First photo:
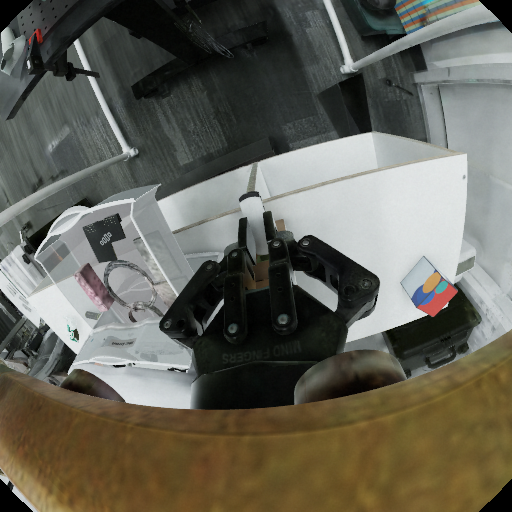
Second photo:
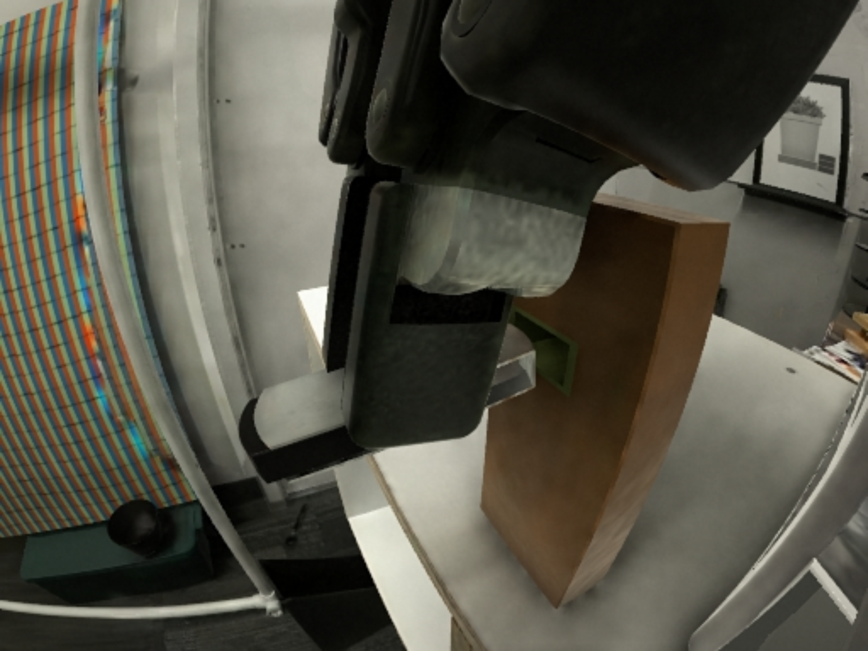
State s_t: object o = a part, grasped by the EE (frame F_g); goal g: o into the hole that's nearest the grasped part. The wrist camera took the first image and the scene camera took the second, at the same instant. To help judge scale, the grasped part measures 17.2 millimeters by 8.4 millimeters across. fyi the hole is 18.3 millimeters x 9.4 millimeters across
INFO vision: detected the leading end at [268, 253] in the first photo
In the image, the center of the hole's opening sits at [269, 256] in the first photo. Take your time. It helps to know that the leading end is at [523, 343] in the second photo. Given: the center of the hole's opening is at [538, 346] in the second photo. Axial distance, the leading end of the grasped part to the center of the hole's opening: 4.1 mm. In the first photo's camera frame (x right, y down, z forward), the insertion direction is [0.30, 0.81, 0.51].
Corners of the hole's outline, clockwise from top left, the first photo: [259, 256], [279, 251], [279, 256], [259, 261]
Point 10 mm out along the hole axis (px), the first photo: [266, 247]
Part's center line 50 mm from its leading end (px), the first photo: [250, 199]
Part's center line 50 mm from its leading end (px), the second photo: [276, 432]
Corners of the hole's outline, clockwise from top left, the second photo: [515, 310], [569, 344], [563, 386], [512, 348]
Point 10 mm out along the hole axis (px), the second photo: [498, 357]
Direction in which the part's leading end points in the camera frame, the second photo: [0.90, -0.30, 0.31]
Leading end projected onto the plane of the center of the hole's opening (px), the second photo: [539, 339]
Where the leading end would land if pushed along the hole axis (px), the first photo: [269, 257]
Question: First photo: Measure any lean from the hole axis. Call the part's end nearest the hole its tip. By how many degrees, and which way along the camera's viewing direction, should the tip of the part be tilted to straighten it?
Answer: 7° away from the camera
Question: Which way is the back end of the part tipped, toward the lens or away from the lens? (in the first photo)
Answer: Away from the lens
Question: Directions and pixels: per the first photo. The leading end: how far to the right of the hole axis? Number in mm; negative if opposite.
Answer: 0
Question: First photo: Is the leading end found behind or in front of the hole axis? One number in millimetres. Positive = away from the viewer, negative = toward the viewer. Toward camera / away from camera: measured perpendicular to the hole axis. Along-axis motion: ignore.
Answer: -2
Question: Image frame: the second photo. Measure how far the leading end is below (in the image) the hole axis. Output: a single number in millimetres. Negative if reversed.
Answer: -1
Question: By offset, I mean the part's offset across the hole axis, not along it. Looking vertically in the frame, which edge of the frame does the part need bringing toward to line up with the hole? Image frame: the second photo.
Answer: The bottom edge
